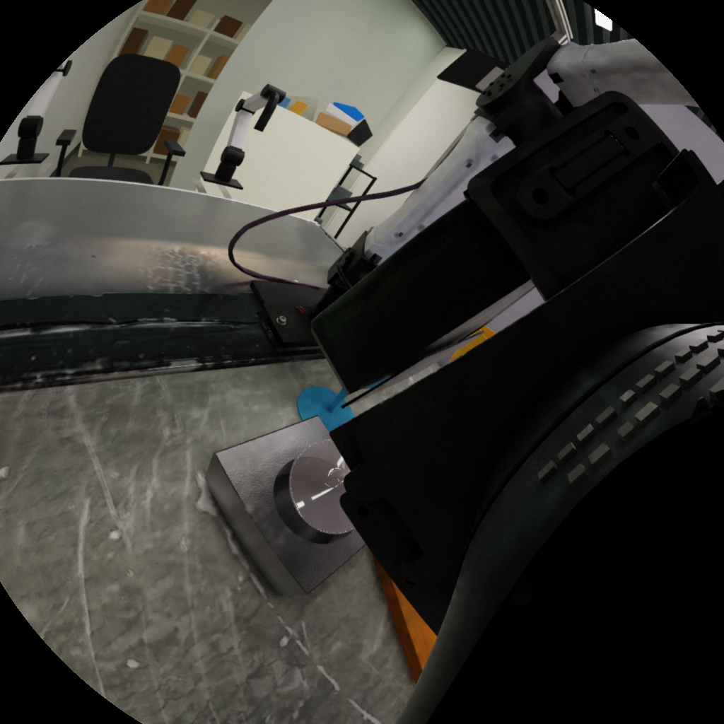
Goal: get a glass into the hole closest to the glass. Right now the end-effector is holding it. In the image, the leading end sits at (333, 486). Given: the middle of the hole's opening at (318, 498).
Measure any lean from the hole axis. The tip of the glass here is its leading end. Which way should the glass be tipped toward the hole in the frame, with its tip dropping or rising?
dropping

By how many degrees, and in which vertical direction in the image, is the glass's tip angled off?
13° up

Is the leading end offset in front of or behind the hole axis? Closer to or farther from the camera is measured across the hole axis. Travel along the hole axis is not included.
Behind

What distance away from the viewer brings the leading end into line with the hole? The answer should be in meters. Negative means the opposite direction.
-0.0049

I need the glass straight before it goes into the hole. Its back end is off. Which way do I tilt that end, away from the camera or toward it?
Away from the camera.

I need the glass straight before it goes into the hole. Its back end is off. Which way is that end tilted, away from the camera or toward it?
Toward the camera.
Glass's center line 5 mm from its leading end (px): (337, 485)
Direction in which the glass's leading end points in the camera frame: [-0.60, 0.45, 0.66]
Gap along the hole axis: 0.0171 m
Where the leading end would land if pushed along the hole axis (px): (322, 494)
